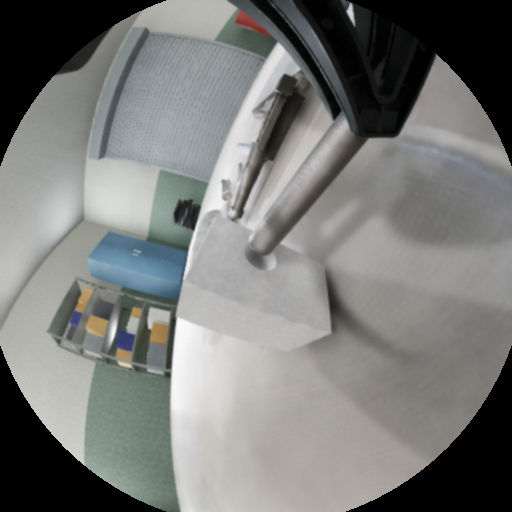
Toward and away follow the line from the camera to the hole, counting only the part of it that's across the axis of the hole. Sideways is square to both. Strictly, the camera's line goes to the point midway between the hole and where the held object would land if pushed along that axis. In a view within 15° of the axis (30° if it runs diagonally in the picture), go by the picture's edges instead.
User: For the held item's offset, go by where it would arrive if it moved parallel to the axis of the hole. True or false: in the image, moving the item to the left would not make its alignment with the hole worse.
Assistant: False
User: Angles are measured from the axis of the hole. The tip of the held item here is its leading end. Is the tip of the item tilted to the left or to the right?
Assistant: The tip is tilted to the left.
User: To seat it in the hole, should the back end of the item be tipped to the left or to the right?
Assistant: left
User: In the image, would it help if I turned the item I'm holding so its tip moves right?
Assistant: Yes
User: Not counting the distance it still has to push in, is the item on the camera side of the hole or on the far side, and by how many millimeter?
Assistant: On the camera side, 2 mm.
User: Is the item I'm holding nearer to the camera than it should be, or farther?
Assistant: It's nearer than it should be.
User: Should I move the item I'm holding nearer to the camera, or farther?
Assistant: I should move it farther.
